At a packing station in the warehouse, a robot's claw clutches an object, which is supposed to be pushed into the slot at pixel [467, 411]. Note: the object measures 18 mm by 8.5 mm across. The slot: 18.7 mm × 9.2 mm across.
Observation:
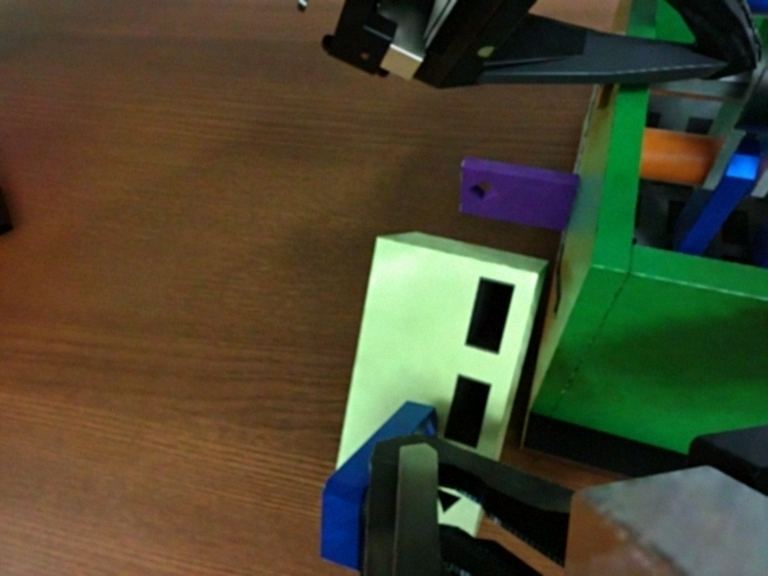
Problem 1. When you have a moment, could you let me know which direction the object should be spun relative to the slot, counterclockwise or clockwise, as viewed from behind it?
Clockwise
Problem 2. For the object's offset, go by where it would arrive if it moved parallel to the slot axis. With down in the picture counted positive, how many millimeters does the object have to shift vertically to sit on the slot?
-4.4 mm
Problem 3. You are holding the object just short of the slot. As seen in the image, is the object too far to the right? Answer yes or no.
No
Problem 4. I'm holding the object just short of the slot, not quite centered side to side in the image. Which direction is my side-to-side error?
Leftward.
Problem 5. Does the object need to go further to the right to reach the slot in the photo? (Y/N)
Y
